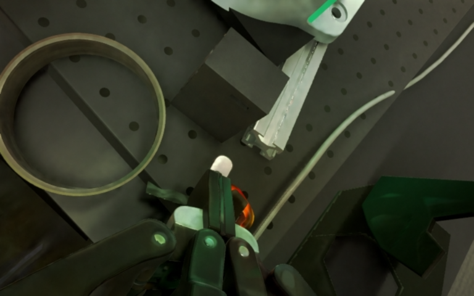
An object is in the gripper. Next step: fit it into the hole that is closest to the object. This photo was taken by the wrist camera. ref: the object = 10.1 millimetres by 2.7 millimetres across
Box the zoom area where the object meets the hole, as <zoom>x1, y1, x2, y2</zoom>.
<zoom>180, 80, 310, 210</zoom>
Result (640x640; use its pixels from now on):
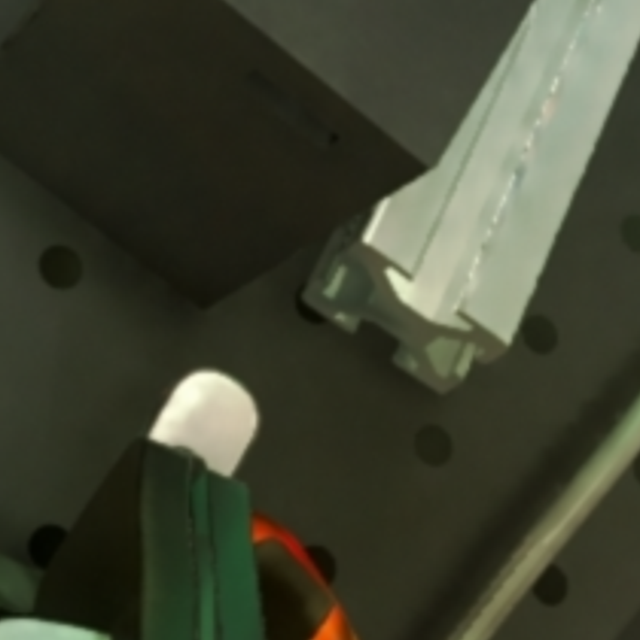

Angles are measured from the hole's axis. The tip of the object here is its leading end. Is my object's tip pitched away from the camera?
No.

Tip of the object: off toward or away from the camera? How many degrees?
Toward, 9°

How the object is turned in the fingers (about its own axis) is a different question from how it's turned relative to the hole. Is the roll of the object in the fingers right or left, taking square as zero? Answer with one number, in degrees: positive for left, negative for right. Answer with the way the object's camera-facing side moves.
8

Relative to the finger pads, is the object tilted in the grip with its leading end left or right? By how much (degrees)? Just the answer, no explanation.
Right, 10°
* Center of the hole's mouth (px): [288, 110]
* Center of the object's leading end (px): [231, 378]
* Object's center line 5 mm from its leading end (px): [207, 421]
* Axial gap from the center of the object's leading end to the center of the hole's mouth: 30.3 mm
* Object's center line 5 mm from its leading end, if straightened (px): [207, 418]
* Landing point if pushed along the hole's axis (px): [368, 157]
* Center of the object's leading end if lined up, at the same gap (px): [146, 327]
